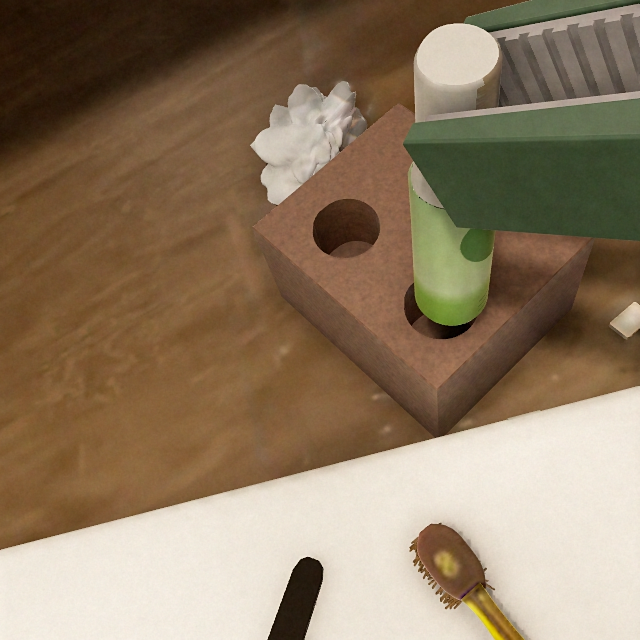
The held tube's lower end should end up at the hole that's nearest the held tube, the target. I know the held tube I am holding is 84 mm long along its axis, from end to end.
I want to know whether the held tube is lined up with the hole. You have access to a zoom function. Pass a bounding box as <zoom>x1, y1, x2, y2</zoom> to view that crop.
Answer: <zoom>380, 180, 580, 380</zoom>
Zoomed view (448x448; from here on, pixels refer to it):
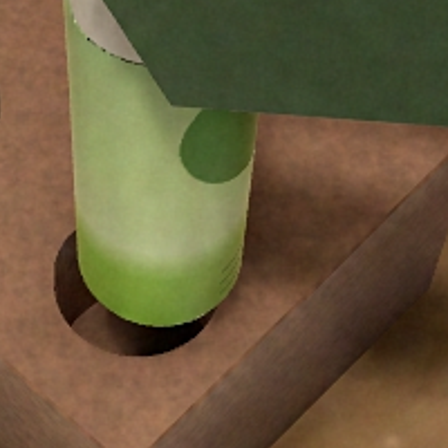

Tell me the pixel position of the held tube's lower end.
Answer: (158, 258)

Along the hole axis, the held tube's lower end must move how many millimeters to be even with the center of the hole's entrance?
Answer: 7 mm

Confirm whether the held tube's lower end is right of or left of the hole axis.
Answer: Right

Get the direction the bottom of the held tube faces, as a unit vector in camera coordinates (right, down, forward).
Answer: [0.15, 0.43, 0.89]

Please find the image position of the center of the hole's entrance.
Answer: (136, 279)

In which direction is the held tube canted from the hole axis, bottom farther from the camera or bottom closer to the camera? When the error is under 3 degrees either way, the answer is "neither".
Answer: neither

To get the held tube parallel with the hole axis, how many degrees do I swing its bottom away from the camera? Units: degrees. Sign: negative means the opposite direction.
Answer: -1

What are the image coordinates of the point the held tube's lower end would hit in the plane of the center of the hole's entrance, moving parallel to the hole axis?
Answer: (158, 285)

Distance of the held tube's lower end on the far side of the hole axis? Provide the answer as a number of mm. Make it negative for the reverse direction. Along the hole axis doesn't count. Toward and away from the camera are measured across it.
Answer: -1

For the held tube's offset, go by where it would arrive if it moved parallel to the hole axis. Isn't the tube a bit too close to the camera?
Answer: Yes

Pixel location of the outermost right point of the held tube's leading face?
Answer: (240, 258)

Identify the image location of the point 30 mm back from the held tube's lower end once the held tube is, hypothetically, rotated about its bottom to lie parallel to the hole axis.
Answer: (160, 122)

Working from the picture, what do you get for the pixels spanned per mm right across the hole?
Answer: 8.1
